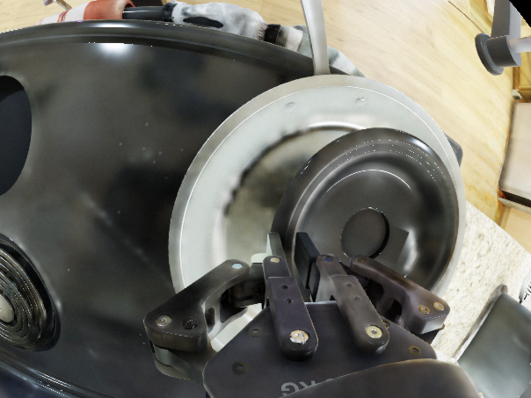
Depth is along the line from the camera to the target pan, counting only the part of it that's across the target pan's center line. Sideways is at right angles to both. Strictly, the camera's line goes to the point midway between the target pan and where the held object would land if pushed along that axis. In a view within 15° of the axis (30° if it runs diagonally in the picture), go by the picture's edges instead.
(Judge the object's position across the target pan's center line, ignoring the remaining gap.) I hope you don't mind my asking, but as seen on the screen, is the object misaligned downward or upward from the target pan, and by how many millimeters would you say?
Upward, 20.0 mm
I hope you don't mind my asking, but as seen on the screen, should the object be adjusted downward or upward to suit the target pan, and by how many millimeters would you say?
Downward, 20.0 mm
